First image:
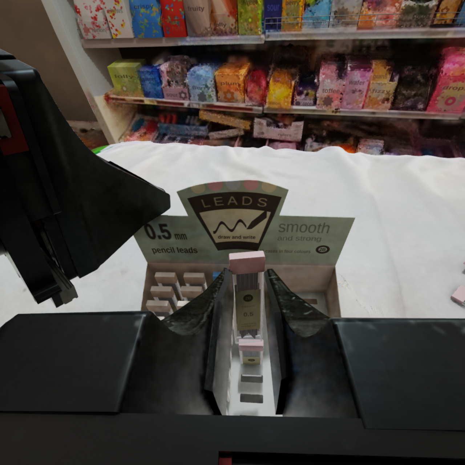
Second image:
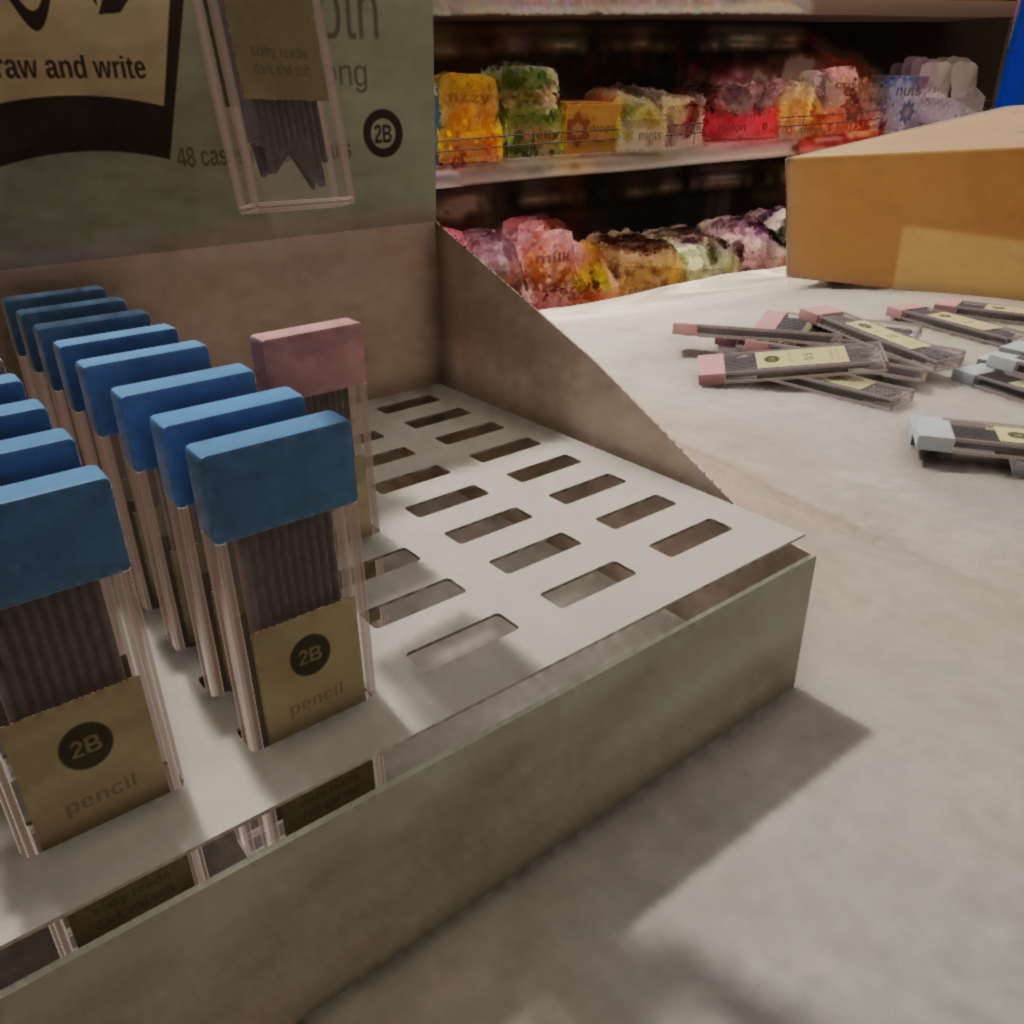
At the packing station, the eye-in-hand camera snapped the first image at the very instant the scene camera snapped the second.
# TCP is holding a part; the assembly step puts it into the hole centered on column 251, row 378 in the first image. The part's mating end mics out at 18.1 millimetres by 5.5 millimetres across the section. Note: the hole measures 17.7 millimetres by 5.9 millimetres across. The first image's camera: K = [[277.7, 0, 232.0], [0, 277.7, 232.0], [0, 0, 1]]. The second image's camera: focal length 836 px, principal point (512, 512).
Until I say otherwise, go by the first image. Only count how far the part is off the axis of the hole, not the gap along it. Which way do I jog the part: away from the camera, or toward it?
toward
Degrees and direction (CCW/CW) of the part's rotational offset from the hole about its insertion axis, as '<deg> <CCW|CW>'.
9 CCW
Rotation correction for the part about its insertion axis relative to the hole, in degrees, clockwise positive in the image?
+9
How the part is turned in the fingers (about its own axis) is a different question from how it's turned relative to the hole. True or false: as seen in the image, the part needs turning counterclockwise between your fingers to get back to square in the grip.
False
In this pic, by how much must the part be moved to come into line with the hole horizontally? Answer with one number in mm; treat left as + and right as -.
-2 mm
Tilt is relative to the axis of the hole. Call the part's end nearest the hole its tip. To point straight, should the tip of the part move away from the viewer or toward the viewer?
away
